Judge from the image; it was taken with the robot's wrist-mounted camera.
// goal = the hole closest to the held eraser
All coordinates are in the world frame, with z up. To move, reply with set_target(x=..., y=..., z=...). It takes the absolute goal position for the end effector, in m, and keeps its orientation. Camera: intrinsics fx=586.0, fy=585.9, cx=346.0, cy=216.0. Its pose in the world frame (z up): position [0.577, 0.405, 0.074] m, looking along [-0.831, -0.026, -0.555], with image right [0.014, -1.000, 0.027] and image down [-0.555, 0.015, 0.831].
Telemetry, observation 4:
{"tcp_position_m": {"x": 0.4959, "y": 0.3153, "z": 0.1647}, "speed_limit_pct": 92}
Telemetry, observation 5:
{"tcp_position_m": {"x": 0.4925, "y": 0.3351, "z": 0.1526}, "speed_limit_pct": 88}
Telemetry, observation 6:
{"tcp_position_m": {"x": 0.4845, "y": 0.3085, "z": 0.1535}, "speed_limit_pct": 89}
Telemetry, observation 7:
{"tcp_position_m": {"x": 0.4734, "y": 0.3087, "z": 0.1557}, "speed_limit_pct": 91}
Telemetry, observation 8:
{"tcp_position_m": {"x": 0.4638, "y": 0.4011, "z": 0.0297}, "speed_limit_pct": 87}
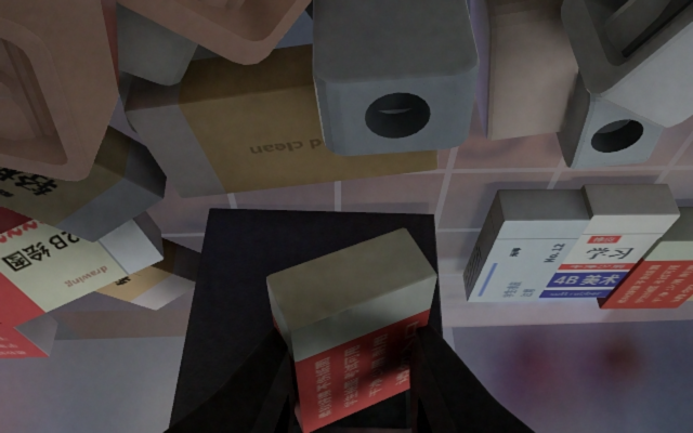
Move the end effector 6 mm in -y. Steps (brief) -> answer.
Now at {"x": 0.4638, "y": 0.4011, "z": 0.0297}
Move by {"x": 0.0000, "y": -0.0060, "z": 0.0000}
x: 0.4638 + 0.0000 = 0.4638
y: 0.4011 - 0.0060 = 0.3951
z: 0.0297 + 0.0000 = 0.0297
Final answer: set_target(x=0.4638, y=0.3951, z=0.0297)
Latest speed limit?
87%
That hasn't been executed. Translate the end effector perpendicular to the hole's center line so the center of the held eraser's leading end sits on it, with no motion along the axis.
set_target(x=0.4638, y=0.4019, z=0.0298)
